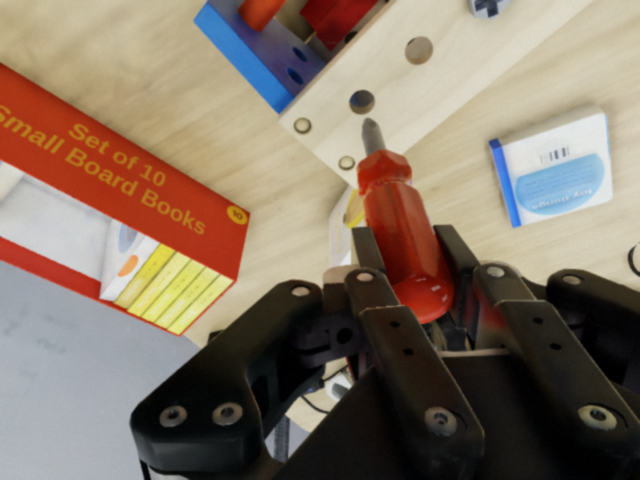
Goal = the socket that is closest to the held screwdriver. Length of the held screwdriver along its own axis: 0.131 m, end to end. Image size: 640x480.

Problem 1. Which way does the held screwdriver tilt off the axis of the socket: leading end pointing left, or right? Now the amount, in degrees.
Left, 3°

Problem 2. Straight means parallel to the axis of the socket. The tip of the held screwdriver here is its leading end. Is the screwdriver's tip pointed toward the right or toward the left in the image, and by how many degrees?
Toward the left, 3°
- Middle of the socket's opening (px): x=362, y=102
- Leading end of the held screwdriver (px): x=367, y=120
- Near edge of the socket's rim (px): x=360, y=90
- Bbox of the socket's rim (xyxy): [349, 90, 375, 114]
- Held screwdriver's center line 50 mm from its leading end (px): x=381, y=170
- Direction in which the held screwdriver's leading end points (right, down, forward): [-0.04, -0.65, 0.76]
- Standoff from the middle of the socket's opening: 22.2 mm
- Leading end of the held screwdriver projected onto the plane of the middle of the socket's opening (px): x=365, y=102
